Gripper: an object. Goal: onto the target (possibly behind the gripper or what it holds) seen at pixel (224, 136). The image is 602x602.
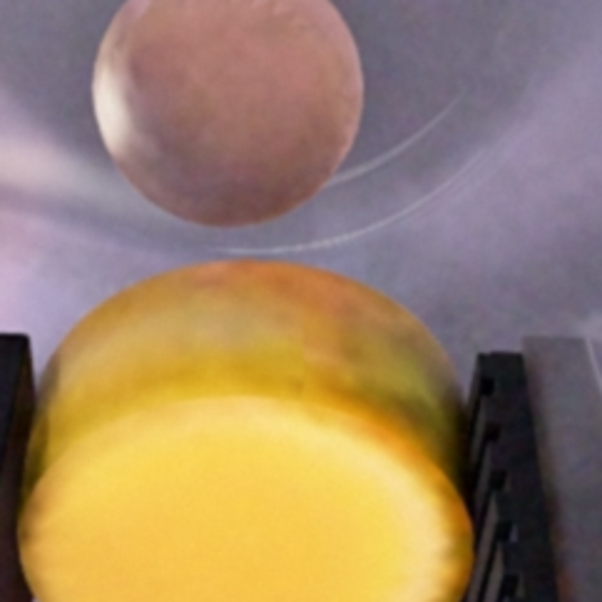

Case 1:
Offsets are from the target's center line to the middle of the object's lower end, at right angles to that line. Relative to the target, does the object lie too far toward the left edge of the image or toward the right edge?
It lies too far toward the right edge.
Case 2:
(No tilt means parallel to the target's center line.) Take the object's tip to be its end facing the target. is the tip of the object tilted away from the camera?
no
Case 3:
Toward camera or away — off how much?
7.3 mm away from the camera.
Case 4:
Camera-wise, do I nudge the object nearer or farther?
nearer
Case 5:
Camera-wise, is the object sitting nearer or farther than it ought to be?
farther
